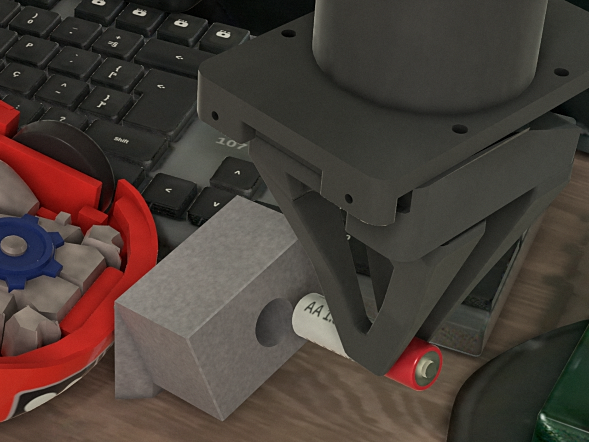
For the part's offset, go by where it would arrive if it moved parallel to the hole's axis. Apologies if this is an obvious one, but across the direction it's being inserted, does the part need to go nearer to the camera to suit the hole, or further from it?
nearer
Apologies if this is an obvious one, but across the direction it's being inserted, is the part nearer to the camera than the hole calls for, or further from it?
further
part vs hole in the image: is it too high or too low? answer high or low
high
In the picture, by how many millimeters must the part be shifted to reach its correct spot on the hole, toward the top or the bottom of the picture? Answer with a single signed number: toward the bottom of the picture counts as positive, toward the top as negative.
+6.6 mm
